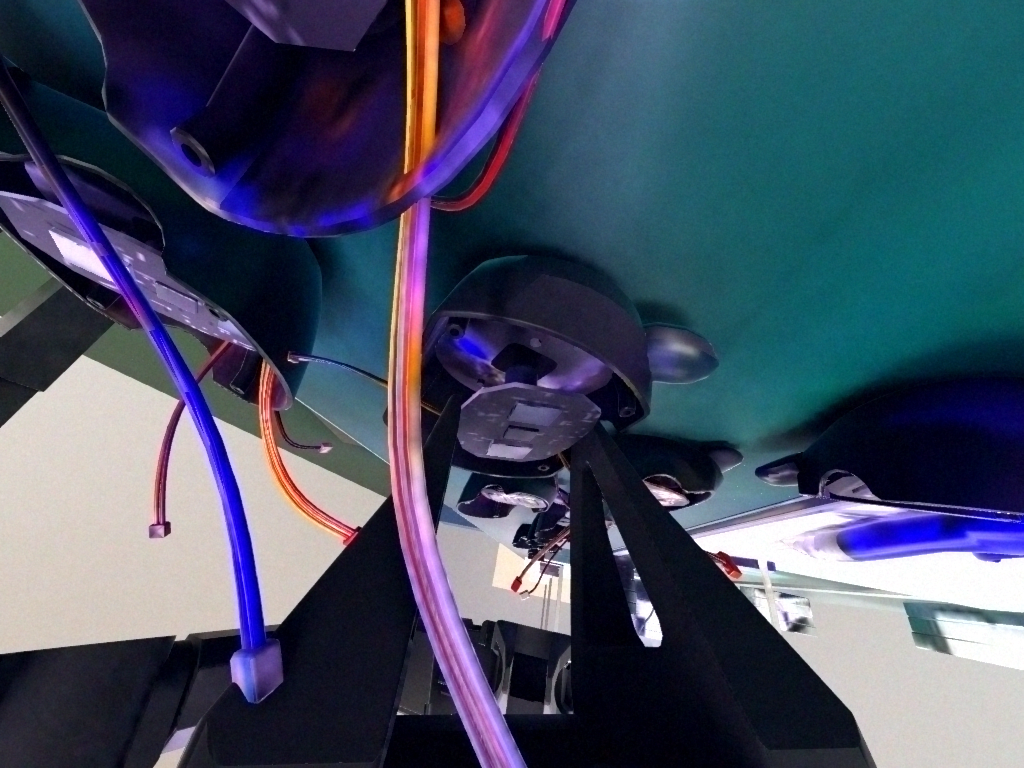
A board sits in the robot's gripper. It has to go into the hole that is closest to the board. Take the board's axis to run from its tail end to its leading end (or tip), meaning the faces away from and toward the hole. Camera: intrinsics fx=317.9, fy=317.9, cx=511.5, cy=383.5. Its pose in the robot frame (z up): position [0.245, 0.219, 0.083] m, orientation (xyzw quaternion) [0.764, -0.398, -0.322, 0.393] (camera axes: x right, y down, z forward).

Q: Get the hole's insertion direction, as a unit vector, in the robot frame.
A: [0.00, 0.00, -1.00]
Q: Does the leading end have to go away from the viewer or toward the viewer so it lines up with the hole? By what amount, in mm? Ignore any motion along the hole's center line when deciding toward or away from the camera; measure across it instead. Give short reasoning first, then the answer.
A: Leading end at (521, 371), hole at (523, 364)
Gap along the axis ≈ 3.2 mm
Pushed straight in, it lands at (522, 364)
Its miss has a component of 0.2 px toward the viewer
Scale that way ≈ 1.43 px/mm
Offset = 0.2 / 1.43 = 0.1 mm
=> Away, 0.1 mm
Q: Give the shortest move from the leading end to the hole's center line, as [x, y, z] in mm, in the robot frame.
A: [0.0, -0.2, 0.0]
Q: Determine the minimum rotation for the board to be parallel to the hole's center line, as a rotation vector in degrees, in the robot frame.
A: [-6, -3, 0]
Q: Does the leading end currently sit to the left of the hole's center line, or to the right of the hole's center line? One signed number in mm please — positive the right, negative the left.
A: -0.1
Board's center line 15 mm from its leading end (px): (519, 407)
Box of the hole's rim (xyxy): [487, 339, 562, 384]
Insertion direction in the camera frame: [0.18, -0.86, 0.48]
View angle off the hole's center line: 57°
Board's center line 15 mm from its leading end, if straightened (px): (514, 407)
